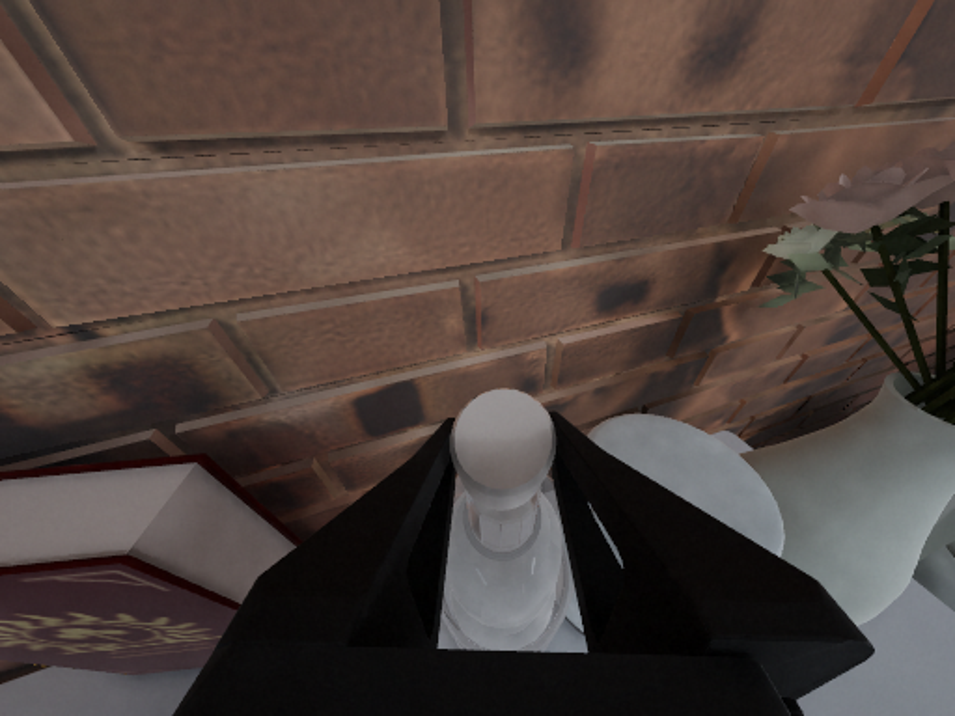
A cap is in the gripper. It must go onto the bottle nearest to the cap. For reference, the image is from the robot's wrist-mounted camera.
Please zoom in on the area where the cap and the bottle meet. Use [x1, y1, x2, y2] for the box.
[410, 390, 620, 600]
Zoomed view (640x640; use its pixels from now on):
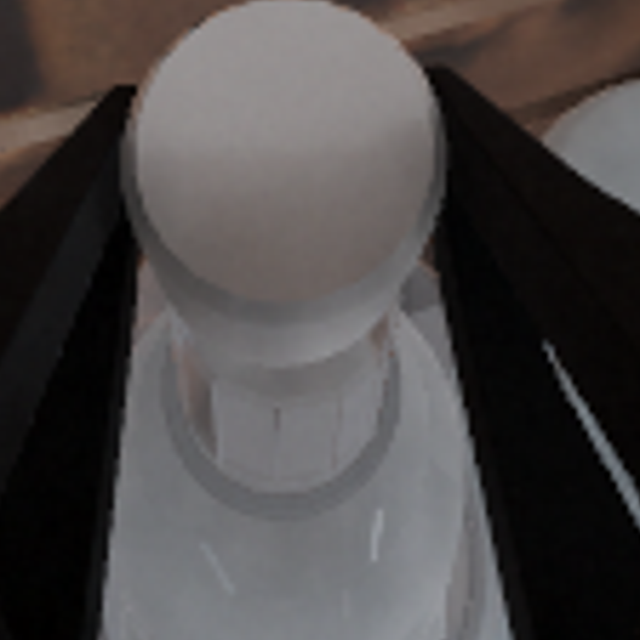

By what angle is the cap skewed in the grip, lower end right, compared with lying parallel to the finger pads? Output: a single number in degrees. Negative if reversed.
0

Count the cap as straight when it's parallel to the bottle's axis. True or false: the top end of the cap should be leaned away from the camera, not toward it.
True

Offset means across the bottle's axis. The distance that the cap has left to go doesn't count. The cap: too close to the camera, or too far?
Too far
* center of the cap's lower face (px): (280, 211)
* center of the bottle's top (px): (280, 285)
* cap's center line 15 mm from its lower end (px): (281, 178)
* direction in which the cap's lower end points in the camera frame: [0.06, 0.56, 0.82]
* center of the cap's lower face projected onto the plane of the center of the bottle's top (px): (279, 244)
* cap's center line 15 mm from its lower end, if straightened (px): (281, 144)
